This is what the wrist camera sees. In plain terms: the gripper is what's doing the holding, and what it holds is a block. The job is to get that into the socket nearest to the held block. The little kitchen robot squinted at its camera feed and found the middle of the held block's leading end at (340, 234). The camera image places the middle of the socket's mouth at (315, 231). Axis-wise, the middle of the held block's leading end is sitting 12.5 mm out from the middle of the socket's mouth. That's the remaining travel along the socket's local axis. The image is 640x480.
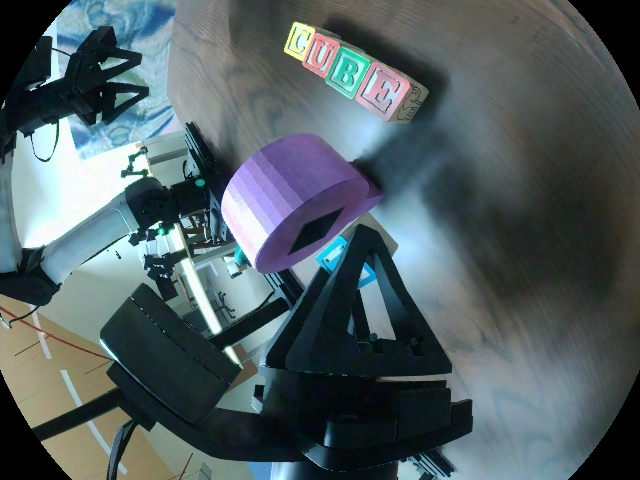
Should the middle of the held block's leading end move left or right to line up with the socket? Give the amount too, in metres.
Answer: left, 0.010 m
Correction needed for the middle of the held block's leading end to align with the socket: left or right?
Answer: left
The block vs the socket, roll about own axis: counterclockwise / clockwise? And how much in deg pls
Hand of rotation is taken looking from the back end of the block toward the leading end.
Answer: clockwise, 1°
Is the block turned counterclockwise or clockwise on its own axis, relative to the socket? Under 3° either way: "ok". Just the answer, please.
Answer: ok
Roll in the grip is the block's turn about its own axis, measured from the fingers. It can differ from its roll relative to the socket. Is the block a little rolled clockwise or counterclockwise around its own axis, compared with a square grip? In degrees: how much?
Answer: clockwise, 1°
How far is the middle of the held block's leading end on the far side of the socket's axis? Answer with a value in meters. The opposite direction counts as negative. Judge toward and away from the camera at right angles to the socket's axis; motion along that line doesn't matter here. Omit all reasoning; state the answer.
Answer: -0.005
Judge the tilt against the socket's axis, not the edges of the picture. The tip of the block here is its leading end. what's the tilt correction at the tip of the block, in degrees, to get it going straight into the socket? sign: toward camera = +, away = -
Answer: -12°
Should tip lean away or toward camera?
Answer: away
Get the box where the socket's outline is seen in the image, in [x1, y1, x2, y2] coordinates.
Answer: [289, 208, 342, 253]
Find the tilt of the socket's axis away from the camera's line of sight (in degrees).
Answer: 73°
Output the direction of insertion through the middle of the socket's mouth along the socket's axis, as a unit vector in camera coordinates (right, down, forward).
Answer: [-0.60, -0.76, 0.26]
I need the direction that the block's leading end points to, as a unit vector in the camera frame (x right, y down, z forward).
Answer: [-0.68, -0.73, 0.05]
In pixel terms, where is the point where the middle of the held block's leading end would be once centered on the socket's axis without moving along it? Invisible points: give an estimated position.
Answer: (328, 246)
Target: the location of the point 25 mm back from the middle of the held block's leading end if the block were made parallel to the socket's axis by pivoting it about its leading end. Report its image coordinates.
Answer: (367, 267)
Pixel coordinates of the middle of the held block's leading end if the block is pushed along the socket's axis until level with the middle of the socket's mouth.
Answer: (327, 218)
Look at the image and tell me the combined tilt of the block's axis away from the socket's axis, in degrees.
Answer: 13°
